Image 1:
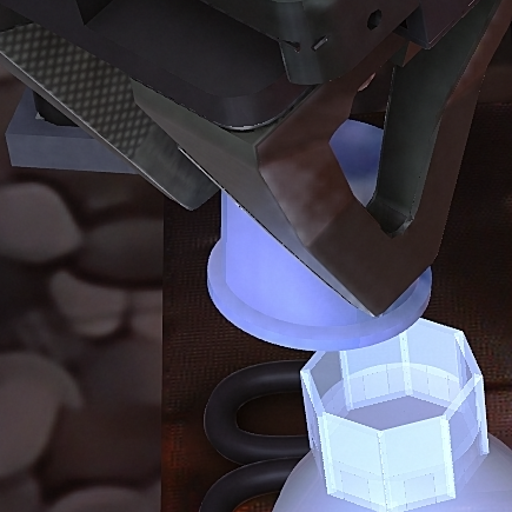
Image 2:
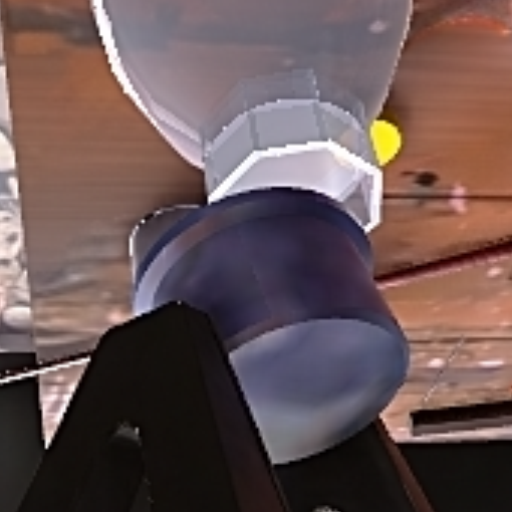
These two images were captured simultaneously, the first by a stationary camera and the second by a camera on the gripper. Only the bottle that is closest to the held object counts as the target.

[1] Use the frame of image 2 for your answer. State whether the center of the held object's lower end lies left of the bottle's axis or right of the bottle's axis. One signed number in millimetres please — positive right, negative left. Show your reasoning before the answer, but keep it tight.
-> Leading end at (252, 283), bottle at (296, 210)
Gap along the axis ≈ 16.9 mm
Pushed straight on, it lands at (238, 196)
Its miss has a component of 54.2 px left
Scale that way ≈ 6.75 px/mm
Offset = 54.2 / 6.75 = 8.0 mm
Answer: -8.0
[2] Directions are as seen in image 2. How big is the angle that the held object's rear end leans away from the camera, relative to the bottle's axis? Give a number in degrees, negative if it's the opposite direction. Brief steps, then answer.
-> If it were straight, the held object would be seen about 50° from end-on
It's seen about 48° from end-on
Its rear end leans 50 - 48 = 2° towards the camera, so its leading end points away from the camera
Answer: -2
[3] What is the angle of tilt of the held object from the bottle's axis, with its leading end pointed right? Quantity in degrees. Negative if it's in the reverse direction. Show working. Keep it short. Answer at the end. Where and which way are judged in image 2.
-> Leading end at (252, 283)
20 mm back along its center line: (296, 398)
If it were straight, that would be at (270, 407)
The difference has a component of 26.8 px right
At about 8.22 px/mm, that's 26.8 / 8.22 = 3.3 mm
Its rear end leans asin(3.3 / 20) = 9° that way, so its leading end points left
Answer: -9
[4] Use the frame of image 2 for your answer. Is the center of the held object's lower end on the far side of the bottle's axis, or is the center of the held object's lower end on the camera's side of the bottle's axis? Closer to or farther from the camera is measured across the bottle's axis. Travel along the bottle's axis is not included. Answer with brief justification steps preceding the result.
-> Image 2: leading end at (252, 283), bottle at (296, 210)
Image 1: leading end at (319, 282), bottle at (391, 373)
Let g be the gap along the axis, d the offset away from image 2's camera, and s the offset to the right in image 2
s ≈ -8.0 mm
In image 2 it looks 8.3 mm out along the axis: 0.72 g + 0.7 d + 0.03 s = 8.3
In image 1 it looks 14.5 mm out along the axis: 0.73 g - 0.66 d + 0.17 s = 14.5
Solving: g = 17.0 mm, d = -5.3 mm
Answer: camera's side
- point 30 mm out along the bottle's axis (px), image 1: (374, 221)
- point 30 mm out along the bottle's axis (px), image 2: (329, 373)
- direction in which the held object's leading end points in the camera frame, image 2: [-0.25, -0.74, 0.62]
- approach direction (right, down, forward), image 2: [-0.10, -0.80, 0.60]
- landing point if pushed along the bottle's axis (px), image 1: (330, 366)
